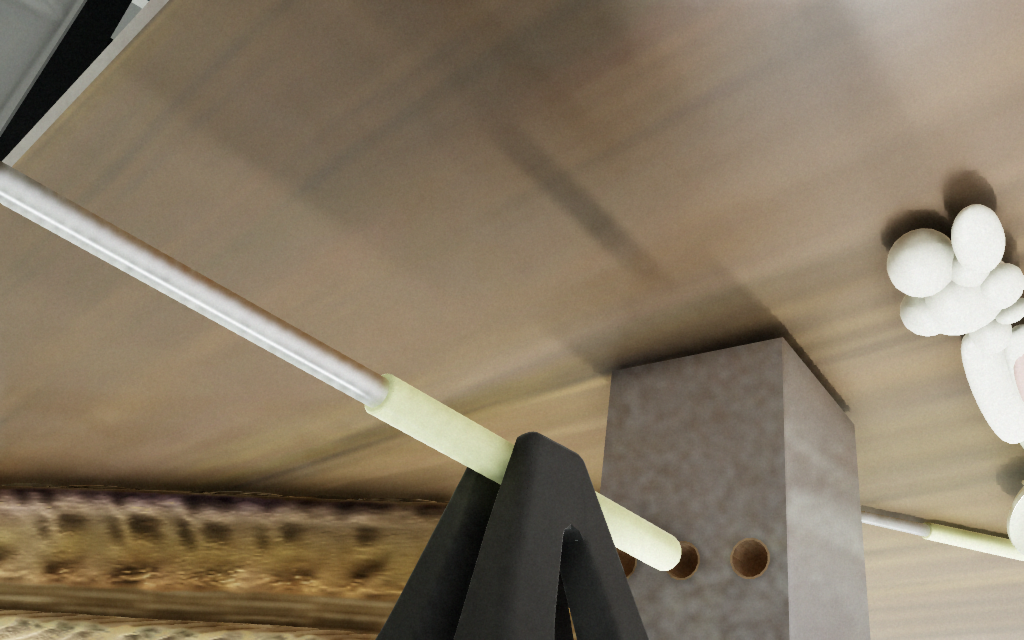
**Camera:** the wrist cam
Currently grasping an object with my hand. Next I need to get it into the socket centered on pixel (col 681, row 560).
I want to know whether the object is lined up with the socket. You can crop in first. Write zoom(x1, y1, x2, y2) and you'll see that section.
zoom(550, 400, 790, 640)
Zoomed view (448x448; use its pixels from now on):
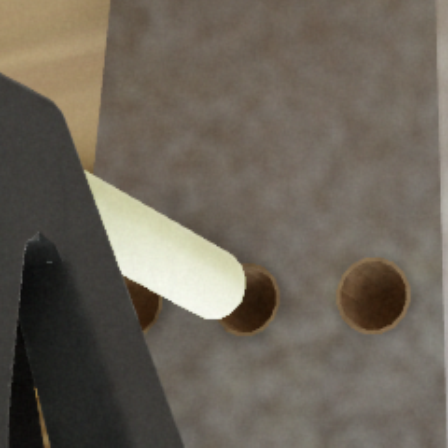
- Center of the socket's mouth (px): (246, 299)
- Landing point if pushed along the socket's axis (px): (310, 343)
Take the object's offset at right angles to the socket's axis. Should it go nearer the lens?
No
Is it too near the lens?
Yes
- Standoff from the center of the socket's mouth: 21.0 mm
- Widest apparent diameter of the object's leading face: 63 px
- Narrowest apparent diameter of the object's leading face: 53 px
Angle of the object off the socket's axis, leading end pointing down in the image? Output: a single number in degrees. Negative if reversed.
-2
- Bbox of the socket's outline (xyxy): [216, 267, 275, 332]
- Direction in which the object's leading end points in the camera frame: [0.63, 0.47, 0.62]
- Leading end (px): (224, 290)
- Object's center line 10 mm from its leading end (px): (175, 262)
